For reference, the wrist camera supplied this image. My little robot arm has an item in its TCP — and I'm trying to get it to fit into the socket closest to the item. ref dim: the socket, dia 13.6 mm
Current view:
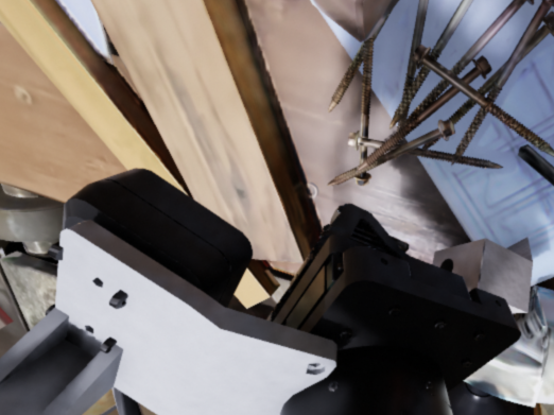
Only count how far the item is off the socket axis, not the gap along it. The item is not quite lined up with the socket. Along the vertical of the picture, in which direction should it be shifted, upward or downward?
Downward
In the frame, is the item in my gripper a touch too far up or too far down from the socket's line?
up
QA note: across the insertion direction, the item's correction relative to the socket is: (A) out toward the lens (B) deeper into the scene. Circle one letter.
A
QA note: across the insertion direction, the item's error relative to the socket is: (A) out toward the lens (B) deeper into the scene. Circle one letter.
B
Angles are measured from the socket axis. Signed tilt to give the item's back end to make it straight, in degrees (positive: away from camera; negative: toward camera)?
-2.2°
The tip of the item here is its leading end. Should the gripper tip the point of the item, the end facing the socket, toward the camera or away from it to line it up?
Away from it
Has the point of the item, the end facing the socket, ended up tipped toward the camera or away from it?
Toward the camera
